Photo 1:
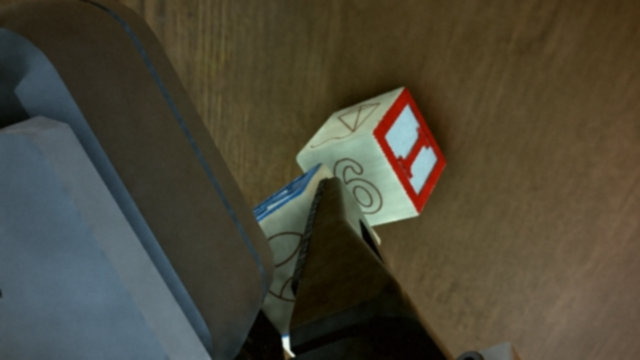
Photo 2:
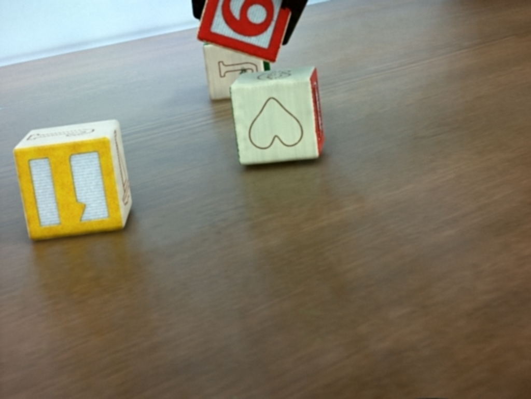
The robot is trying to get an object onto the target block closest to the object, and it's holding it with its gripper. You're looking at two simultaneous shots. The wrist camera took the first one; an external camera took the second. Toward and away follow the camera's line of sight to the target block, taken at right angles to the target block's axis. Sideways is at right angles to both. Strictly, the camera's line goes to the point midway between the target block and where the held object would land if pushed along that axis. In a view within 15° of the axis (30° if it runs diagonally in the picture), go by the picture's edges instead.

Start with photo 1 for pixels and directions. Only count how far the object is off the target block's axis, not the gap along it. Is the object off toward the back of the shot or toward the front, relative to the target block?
Toward the back
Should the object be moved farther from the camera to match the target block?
No
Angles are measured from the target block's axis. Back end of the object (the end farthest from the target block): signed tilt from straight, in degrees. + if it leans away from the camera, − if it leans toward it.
-25°
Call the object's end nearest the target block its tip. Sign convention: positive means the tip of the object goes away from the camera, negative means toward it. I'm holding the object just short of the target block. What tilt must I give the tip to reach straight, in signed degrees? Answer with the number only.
-25
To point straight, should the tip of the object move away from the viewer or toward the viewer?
toward
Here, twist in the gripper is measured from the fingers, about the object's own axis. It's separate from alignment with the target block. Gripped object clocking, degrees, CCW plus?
+9°
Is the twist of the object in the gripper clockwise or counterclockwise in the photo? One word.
counterclockwise
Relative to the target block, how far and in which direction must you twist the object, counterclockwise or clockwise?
Twist it 10° clockwise.
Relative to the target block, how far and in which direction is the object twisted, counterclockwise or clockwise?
It's twisted 10° counterclockwise.
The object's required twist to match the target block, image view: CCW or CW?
CW
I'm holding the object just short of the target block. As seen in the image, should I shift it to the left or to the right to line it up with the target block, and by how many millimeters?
To the right, 3.4 mm
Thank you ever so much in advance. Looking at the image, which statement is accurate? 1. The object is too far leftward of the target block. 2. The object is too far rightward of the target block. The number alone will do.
1
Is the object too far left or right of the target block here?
left
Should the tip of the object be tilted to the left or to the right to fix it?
The tip should be tilted to the right.
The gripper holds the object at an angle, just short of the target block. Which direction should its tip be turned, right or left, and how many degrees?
Right, 3 degrees
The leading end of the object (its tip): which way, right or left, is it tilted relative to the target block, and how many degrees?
Left, 3°
